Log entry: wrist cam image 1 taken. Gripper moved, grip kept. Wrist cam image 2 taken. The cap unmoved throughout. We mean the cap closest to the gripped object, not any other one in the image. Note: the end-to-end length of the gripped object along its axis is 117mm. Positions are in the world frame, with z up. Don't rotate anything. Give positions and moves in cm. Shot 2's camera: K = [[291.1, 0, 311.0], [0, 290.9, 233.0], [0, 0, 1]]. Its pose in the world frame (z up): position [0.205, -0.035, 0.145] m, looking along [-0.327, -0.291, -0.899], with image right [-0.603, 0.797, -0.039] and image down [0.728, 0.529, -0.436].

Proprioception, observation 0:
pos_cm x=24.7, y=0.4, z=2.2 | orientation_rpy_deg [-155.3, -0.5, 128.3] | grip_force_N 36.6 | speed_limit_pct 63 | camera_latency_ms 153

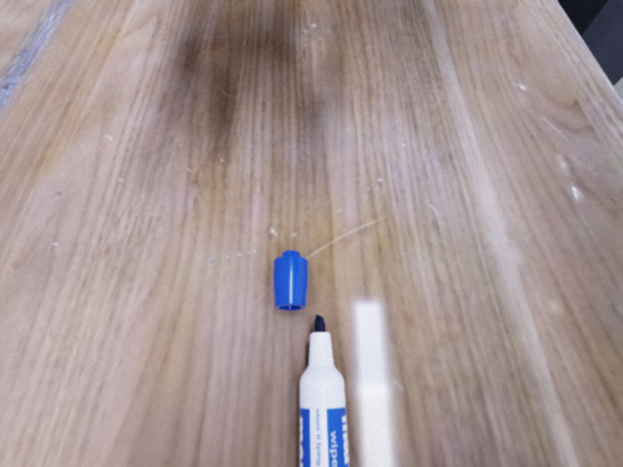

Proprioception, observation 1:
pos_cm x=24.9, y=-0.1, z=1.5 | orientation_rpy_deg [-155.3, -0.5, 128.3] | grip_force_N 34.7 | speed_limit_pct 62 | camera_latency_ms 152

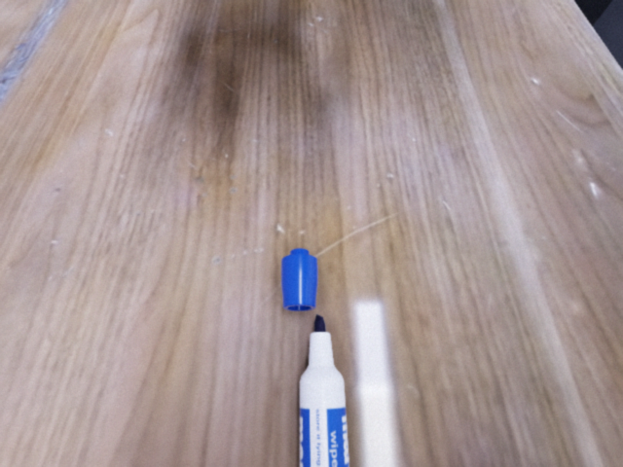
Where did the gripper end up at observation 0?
x=24.7, y=0.4, z=2.2
